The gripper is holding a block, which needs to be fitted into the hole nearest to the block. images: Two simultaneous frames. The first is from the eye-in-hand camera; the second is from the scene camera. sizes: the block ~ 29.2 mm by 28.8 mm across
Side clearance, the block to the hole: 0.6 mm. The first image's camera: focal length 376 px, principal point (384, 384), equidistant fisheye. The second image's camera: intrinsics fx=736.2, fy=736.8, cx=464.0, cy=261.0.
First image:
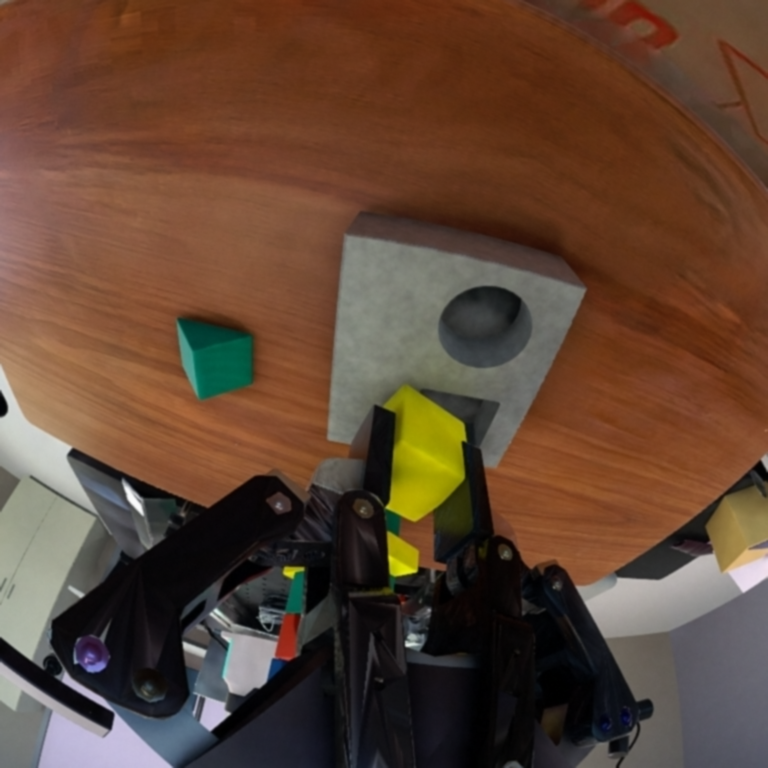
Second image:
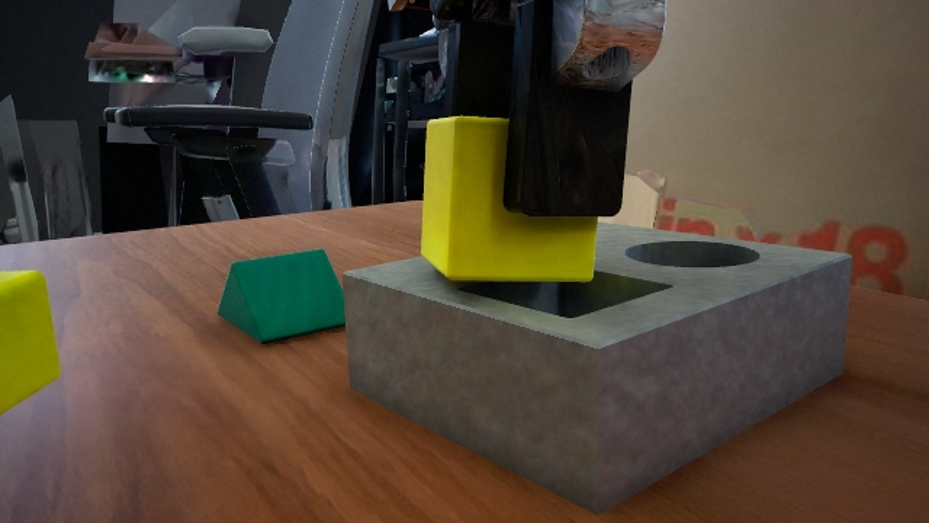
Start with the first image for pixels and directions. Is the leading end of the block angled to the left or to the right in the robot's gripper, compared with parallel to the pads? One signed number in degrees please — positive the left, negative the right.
-0.5
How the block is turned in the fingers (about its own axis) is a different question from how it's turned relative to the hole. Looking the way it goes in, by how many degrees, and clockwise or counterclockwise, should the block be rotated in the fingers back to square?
It should be rotated 10.4° counterclockwise back to square.
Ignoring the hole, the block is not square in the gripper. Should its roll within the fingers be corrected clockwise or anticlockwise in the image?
Anticlockwise
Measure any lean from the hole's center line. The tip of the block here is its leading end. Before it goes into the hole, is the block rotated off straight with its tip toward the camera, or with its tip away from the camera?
It's rotated with its tip away from the camera.
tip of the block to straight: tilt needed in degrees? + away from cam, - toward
-5.8°
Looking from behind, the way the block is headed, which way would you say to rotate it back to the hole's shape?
Counterclockwise.
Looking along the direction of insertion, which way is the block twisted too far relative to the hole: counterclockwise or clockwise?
clockwise
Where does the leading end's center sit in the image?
(410, 427)
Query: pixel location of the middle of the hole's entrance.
(450, 424)
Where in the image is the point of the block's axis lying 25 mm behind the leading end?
(408, 476)
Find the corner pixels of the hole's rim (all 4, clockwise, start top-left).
(420, 387), (501, 402), (475, 455), (404, 443)
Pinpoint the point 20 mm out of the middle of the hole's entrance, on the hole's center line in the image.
(451, 466)
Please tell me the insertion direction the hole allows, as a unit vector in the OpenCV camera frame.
[0.10, -0.64, 0.76]
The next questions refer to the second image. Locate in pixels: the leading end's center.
(501, 269)
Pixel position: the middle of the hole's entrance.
(564, 287)
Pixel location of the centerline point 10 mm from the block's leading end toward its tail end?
(504, 221)
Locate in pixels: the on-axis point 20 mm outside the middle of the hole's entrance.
(563, 184)
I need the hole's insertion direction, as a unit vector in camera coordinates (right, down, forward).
[0.03, 0.98, 0.21]
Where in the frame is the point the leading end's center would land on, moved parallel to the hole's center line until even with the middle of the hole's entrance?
(501, 278)
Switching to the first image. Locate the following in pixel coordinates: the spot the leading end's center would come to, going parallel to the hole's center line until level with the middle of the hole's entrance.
(411, 423)
